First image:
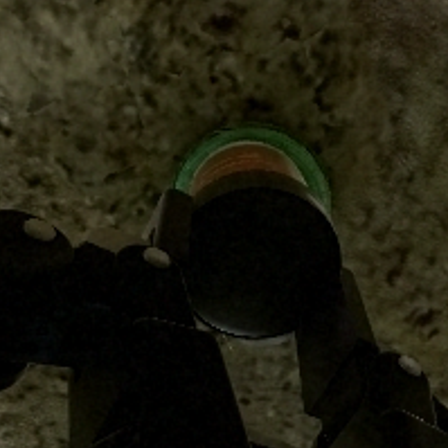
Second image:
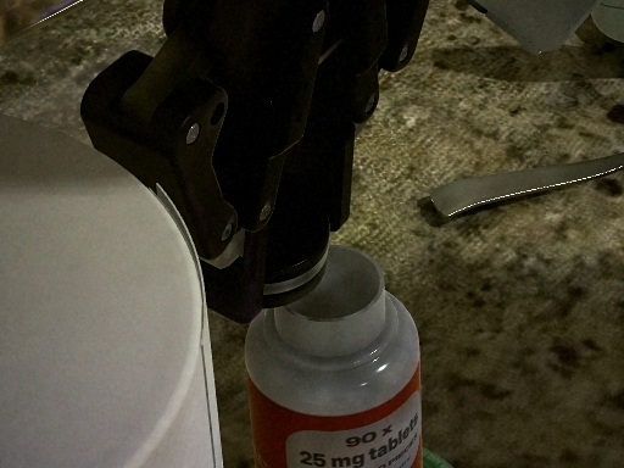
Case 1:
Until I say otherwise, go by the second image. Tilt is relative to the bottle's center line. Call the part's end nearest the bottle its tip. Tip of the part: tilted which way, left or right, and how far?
6° to the left
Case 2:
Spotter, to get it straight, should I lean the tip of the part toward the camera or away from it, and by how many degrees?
Toward the camera, 2°
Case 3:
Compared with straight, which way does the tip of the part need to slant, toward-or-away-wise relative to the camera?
Toward the camera
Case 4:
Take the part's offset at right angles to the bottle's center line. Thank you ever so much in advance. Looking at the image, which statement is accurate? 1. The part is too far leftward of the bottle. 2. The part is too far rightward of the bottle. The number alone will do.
1
